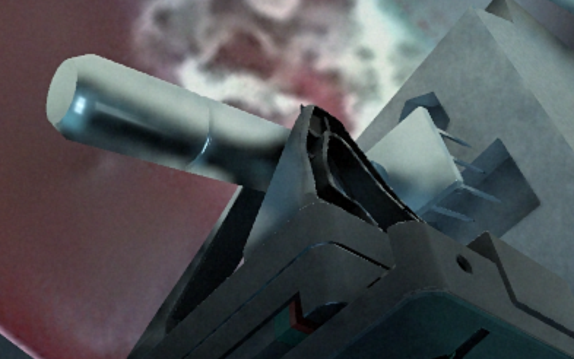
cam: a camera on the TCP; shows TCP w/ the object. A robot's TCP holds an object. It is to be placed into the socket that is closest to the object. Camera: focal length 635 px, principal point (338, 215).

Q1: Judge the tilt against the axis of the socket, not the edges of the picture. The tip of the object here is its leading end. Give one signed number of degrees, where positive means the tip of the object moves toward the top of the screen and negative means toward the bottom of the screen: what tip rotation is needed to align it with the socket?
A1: 8

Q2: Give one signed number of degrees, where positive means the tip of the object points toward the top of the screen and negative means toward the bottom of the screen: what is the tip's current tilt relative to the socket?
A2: -8

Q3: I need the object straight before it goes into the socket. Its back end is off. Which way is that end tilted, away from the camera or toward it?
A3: Toward the camera.

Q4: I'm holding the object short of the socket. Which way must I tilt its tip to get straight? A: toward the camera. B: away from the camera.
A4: A
